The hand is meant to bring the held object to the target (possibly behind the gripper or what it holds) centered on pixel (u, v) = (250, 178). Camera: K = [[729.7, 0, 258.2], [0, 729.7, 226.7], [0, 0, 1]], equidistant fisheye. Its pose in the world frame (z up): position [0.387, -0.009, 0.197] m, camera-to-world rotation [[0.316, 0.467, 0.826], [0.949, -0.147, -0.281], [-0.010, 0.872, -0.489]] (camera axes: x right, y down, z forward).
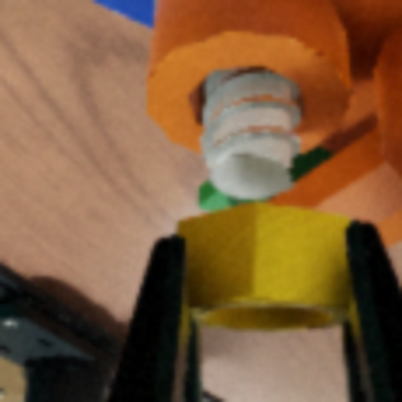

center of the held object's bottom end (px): (267, 231)
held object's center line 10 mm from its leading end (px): (267, 285)
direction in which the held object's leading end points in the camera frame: [0.01, -0.95, 0.30]
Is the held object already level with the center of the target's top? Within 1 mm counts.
no
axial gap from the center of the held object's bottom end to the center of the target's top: 13.8 mm
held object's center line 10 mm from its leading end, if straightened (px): (267, 281)
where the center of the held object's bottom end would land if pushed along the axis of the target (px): (267, 167)
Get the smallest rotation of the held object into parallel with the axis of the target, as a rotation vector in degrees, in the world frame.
[-4, -11, 0]
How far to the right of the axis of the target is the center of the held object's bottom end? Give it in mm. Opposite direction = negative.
3.4
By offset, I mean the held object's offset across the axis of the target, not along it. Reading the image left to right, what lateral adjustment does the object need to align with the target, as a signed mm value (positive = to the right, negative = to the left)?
-3.4 mm
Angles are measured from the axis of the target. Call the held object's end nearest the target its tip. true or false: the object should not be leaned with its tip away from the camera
false
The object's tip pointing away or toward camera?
toward
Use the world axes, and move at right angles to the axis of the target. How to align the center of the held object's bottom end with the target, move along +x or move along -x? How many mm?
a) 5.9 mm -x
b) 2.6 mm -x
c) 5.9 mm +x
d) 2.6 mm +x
d
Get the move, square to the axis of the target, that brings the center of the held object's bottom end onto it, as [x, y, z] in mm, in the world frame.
[2.6, -4.4, 0.0]
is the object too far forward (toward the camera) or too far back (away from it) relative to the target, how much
too far forward, 3.9 mm
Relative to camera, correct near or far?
Far
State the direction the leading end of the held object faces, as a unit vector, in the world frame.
[-0.20, 0.07, -0.98]
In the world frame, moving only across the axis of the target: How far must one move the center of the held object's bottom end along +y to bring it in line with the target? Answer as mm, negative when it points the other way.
-4.4
